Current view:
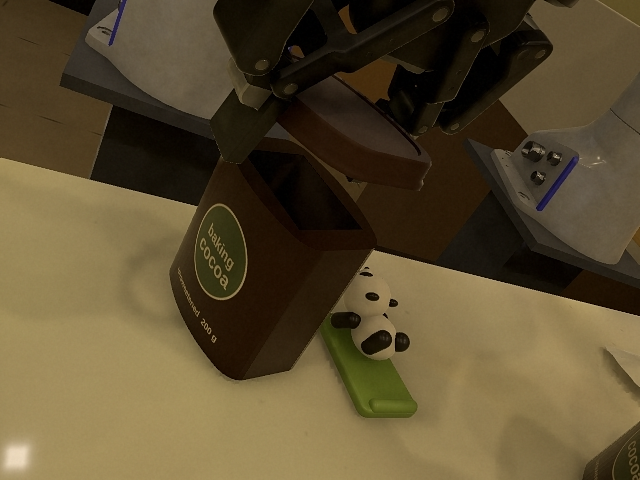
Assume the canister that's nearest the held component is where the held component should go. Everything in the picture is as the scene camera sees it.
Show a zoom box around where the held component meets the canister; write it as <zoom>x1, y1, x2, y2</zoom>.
<zoom>90, 10, 480, 400</zoom>
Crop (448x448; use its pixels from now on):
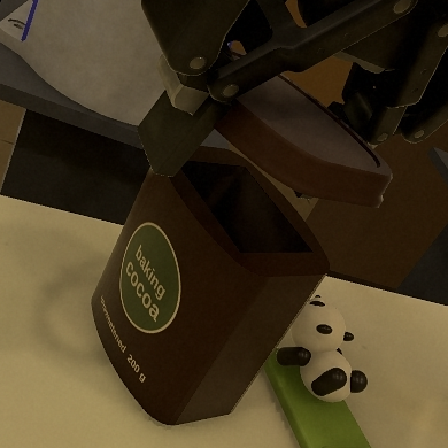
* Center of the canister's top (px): (242, 205)
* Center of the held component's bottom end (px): (266, 128)
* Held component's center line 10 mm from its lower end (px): (279, 105)
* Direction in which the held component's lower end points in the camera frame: [-0.47, 0.78, 0.42]
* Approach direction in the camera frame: [-0.45, 0.73, 0.51]
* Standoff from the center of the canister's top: 47.4 mm
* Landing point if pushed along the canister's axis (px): (215, 224)
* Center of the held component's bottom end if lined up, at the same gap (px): (292, 116)
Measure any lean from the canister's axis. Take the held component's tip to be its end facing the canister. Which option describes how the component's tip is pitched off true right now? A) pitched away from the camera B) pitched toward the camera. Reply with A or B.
B
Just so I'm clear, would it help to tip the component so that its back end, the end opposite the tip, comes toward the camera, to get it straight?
Yes
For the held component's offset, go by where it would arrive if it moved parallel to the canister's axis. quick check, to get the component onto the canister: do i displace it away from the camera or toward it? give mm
away from the camera, 26.9 mm
